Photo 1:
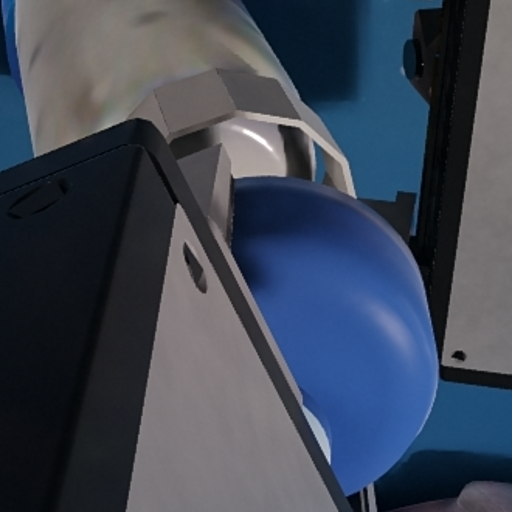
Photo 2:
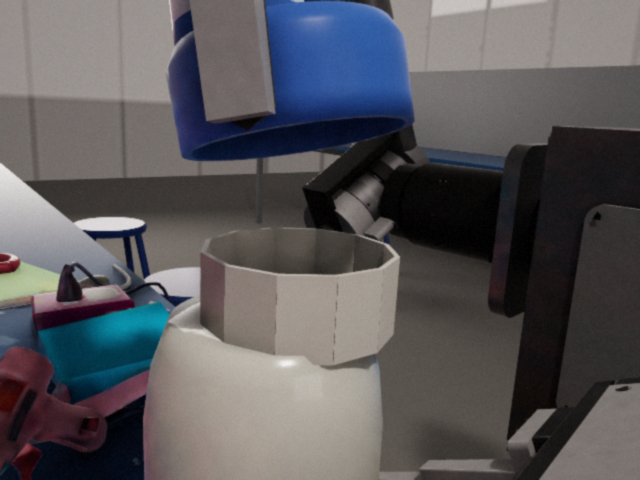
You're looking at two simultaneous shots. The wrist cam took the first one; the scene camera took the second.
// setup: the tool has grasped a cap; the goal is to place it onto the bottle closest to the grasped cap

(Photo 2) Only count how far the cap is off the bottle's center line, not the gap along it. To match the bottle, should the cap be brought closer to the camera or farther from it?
Farther
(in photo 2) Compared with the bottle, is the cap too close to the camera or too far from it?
Too close
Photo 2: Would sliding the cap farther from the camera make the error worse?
No
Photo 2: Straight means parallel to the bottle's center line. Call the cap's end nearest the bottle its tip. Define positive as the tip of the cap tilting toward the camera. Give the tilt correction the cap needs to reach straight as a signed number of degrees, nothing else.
-11
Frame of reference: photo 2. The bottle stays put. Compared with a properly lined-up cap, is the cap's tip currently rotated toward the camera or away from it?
The tip is rotated 11° toward the camera.
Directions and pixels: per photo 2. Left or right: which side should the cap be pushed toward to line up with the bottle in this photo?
right
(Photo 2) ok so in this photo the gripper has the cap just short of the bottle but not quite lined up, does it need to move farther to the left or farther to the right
farther to the right
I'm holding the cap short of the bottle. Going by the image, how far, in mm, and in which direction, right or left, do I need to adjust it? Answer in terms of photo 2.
1.5 mm, right
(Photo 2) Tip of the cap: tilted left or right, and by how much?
Right by 11°
